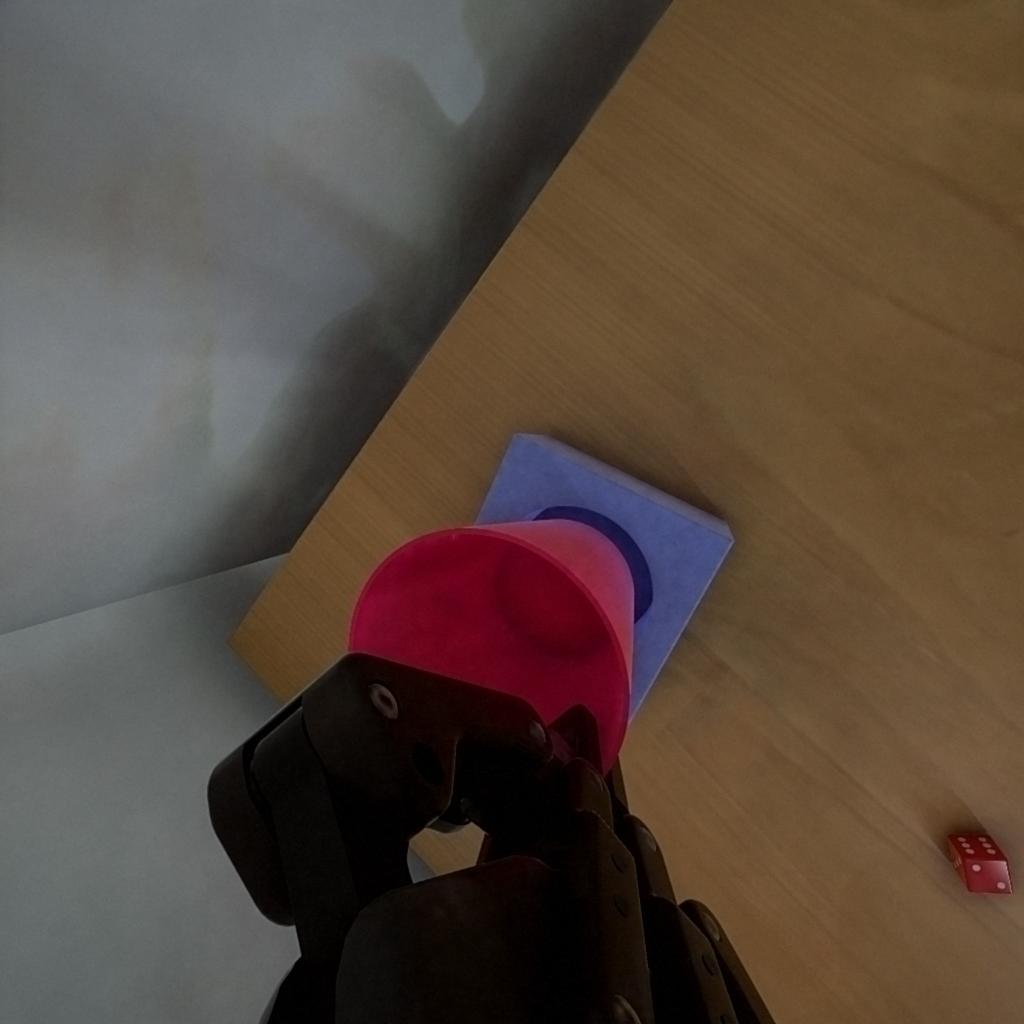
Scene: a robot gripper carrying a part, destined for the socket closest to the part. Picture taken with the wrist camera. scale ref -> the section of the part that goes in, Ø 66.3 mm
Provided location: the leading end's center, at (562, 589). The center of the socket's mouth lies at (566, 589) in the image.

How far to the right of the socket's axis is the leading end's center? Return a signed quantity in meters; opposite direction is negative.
-0.0009
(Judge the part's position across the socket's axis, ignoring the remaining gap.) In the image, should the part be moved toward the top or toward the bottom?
Bottom
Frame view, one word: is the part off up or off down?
up
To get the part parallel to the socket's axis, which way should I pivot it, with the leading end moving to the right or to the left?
Left
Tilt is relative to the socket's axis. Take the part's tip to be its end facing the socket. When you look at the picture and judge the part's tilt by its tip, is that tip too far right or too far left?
The tip is too far right.
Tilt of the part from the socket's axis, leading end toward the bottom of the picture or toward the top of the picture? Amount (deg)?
2° up
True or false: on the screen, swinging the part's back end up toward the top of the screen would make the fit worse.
False
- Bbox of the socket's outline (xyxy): [488, 505, 652, 670]
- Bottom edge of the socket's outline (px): (565, 669)
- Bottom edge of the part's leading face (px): (561, 657)
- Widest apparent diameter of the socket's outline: 170 px
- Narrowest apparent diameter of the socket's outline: 158 px
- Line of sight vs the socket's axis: 19°
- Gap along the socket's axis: 0.0040 m
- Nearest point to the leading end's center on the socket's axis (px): (564, 591)
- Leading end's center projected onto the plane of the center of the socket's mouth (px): (564, 587)
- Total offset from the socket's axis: 0.0012 m
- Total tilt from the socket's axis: 3°
